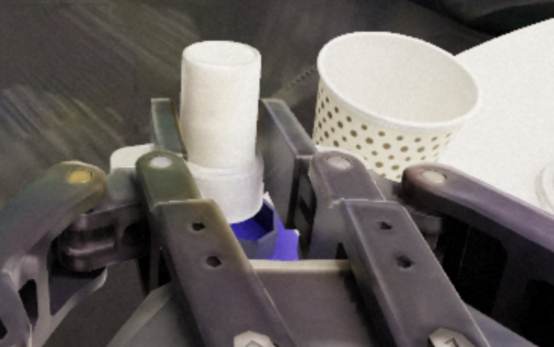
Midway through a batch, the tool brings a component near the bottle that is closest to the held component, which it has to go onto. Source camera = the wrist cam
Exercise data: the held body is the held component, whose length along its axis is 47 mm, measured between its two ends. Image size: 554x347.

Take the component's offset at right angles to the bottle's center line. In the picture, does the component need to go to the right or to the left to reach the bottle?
It needs to go to the right.
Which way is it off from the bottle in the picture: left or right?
Left
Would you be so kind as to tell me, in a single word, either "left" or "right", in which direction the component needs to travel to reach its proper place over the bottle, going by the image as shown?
right
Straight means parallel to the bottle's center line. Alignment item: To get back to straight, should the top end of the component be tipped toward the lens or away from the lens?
The top end should be tipped 13° toward the lens.
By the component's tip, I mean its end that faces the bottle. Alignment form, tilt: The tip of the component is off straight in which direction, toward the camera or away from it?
The tip is off straight by 13° toward the camera.
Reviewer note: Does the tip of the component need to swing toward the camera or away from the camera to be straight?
The tip needs to swing 13° away from the camera.
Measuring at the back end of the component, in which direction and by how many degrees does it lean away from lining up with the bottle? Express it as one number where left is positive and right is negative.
+3°
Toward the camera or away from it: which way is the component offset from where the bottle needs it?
Toward
